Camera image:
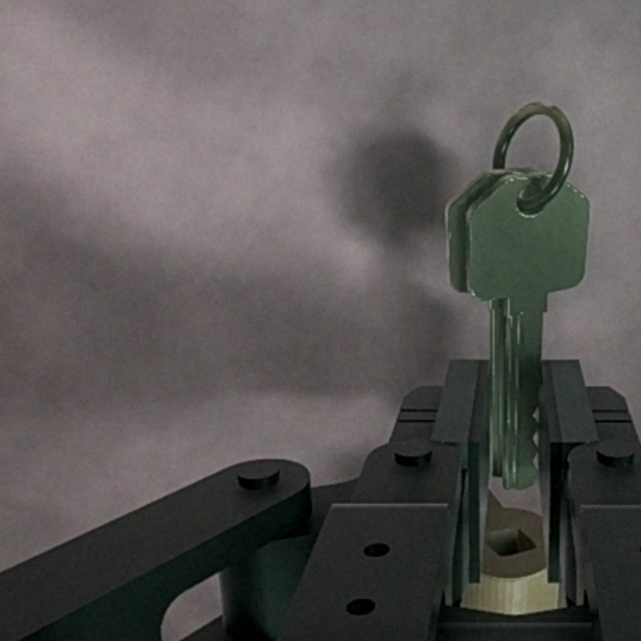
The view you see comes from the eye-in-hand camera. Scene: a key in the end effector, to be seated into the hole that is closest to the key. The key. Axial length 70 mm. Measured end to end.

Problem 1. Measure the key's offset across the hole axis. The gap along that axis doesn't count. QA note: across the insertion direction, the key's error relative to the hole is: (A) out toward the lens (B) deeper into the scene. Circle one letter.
B
